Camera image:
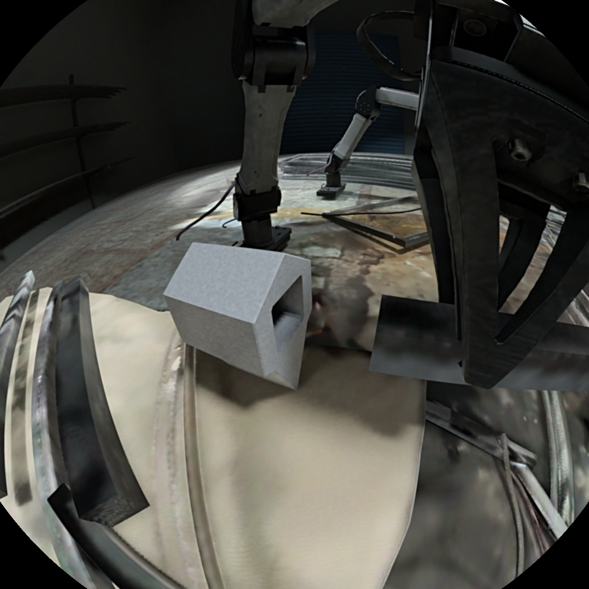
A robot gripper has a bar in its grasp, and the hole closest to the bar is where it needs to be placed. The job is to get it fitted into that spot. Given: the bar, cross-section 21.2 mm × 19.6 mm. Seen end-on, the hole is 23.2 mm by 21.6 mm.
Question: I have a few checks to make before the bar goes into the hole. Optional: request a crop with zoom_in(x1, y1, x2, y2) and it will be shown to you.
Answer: zoom_in(210, 180, 450, 420)
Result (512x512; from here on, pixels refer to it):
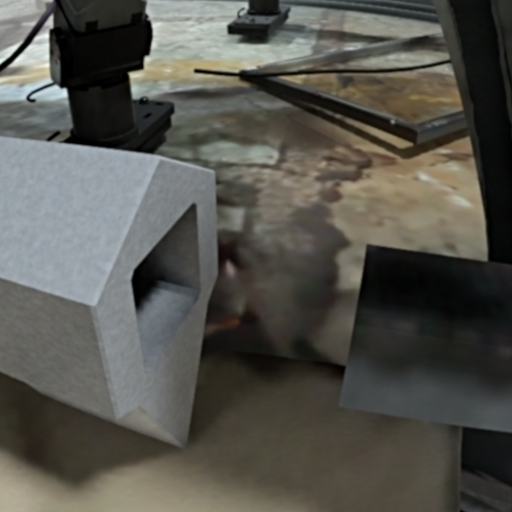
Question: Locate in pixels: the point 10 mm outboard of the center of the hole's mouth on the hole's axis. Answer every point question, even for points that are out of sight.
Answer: (226, 300)
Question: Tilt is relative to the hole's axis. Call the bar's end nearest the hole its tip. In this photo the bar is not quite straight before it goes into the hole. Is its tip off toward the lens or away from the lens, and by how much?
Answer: Toward the lens, 2°
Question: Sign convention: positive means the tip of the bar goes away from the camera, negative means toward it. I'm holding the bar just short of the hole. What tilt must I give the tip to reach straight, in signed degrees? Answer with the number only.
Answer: 2
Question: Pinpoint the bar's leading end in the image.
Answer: (354, 324)
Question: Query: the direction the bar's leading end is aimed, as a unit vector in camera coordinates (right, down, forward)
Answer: [-0.93, -0.14, 0.35]
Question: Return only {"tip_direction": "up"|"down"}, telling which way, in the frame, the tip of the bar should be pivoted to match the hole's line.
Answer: {"tip_direction": "up"}
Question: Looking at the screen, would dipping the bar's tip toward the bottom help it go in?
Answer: No
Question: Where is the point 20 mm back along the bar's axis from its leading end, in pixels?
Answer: (469, 341)
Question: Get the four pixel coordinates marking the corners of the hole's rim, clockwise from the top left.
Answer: (196, 198), (201, 295), (145, 376), (129, 273)
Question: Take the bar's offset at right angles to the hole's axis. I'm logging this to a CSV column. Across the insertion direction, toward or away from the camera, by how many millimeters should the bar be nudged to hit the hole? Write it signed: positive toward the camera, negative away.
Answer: 6.9
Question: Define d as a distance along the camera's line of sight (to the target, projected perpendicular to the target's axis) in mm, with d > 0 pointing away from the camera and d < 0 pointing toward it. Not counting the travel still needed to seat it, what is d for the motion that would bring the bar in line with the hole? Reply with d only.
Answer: -6.9
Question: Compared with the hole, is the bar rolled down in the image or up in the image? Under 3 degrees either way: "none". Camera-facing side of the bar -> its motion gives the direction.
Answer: none
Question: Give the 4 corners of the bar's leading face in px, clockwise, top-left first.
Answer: (366, 240), (354, 318), (353, 327), (337, 410)
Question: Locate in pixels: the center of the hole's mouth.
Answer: (171, 286)
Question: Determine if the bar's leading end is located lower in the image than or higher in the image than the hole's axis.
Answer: Higher
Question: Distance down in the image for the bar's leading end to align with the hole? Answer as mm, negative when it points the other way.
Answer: 0.9
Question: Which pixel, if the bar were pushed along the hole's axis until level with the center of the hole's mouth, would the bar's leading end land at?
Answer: (186, 284)
